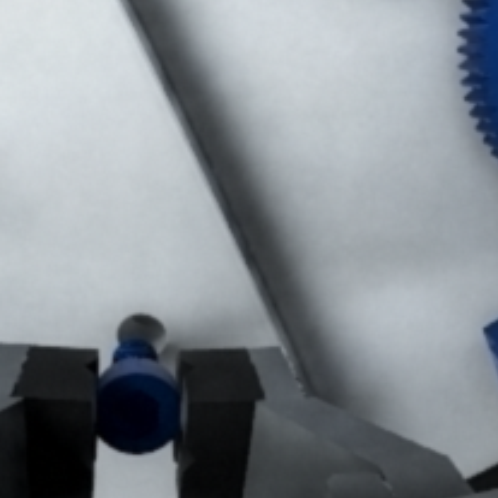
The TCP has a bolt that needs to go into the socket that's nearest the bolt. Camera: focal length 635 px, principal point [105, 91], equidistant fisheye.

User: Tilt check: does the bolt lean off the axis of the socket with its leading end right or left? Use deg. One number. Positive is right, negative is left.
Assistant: -4.7
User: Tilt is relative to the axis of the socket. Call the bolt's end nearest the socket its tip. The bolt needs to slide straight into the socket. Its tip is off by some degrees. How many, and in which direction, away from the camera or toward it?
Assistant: 13.4 degrees, away from the camera.
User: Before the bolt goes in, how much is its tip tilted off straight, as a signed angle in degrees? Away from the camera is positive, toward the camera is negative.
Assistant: +13.4°
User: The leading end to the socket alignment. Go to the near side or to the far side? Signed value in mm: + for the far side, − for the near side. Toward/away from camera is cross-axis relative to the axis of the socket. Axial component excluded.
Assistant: -2.5
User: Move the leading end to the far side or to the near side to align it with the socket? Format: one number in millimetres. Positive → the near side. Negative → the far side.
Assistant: 2.5
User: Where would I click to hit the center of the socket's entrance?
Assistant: [141, 336]
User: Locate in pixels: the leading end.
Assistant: [134, 358]
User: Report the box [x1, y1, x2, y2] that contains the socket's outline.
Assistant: [117, 314, 166, 357]
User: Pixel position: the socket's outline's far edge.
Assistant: [136, 357]
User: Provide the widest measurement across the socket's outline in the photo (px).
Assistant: 49 px
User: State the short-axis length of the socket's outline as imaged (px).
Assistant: 42 px
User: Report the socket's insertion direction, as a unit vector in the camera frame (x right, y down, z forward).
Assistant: [0.16, -0.08, 0.98]
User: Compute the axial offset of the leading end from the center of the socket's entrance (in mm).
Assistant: 4.6 mm
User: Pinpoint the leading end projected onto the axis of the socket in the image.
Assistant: [139, 347]
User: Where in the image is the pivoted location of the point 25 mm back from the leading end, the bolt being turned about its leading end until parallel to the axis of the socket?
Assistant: [113, 437]
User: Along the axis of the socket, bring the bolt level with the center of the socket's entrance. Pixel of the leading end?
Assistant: [137, 347]
